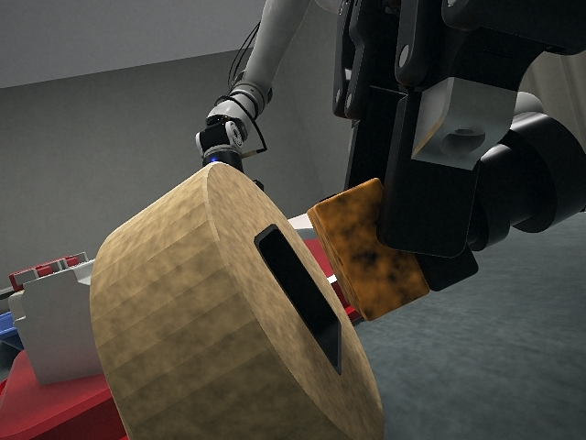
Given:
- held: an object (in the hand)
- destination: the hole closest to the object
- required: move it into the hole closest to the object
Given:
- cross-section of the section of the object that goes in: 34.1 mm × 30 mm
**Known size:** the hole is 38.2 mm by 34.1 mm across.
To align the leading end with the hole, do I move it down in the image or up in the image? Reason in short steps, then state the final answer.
Leading end at (332, 260), hole at (303, 288)
Gap along the axis ≈ 12.1 mm
Pushed straight in, it lands at (297, 281)
Its miss has a component of 8.1 px up in the image
Scale that way ≈ 3.43 px/mm
Offset = 8.1 / 3.43 = 2.4 mm
So: Down
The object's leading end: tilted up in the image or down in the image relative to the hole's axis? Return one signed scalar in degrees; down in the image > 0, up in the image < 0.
-6
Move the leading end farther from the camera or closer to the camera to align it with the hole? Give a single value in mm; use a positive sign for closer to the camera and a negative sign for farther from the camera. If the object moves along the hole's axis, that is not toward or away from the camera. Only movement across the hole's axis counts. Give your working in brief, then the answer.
Leading end at (332, 260), hole at (303, 288)
Gap along the axis ≈ 12.1 mm
Pushed straight in, it lands at (297, 281)
Its miss has a component of 1.1 px closer to the camera
Scale that way ≈ 0.81 px/mm
Offset = 1.1 / 0.81 = 1.4 mm
So: -1.4
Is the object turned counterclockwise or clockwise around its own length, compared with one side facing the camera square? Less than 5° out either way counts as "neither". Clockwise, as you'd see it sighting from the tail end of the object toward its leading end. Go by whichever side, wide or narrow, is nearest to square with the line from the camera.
Counterclockwise
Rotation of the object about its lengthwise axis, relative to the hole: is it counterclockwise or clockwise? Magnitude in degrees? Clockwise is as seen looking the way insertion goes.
Clockwise, 3°
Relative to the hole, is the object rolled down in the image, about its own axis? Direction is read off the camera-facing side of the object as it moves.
No
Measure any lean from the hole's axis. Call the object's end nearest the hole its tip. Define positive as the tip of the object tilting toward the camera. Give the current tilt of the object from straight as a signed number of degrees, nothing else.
15
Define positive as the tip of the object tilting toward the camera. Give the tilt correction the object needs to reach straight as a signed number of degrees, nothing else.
-15
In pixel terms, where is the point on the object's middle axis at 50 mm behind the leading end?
(485, 190)
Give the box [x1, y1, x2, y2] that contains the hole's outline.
[255, 226, 338, 369]
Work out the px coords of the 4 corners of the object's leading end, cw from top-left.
(305, 211), (314, 204), (368, 323), (347, 304)
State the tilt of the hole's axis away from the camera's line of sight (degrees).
76°
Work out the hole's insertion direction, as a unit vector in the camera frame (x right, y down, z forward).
[-0.83, 0.53, 0.17]
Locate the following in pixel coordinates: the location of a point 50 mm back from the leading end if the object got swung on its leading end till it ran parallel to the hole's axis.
(491, 163)
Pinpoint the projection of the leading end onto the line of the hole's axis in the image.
(337, 267)
